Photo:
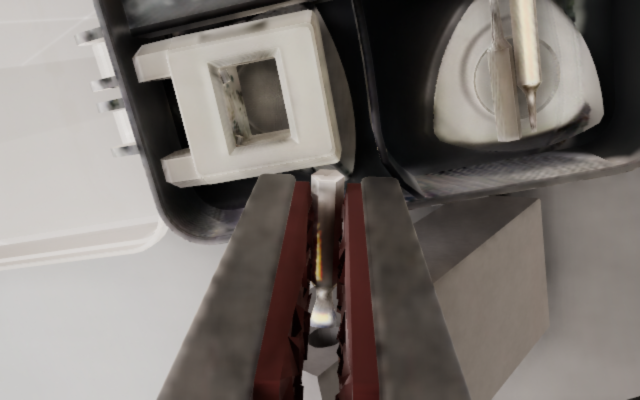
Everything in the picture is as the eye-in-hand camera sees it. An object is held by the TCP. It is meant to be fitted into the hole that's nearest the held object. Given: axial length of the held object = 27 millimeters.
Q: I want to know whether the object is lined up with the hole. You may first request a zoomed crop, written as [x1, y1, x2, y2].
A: [210, 110, 480, 380]
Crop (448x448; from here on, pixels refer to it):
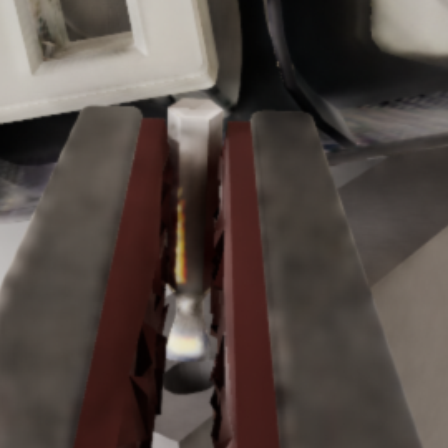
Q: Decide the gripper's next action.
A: Swing the object's tail end 10.5 deg to the left and 13.6 deg further from the camera, pivoting on its leading end. Then slide it straight in.
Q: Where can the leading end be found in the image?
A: [188, 358]
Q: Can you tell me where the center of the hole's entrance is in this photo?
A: [192, 375]
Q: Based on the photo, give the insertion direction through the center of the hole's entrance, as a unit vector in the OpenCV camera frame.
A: [0.19, 0.94, 0.27]
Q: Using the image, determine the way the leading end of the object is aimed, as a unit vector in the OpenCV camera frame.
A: [-0.02, 0.88, 0.47]
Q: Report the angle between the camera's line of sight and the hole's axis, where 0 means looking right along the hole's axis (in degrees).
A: 59.1 deg
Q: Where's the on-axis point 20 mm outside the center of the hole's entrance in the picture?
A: [151, 187]
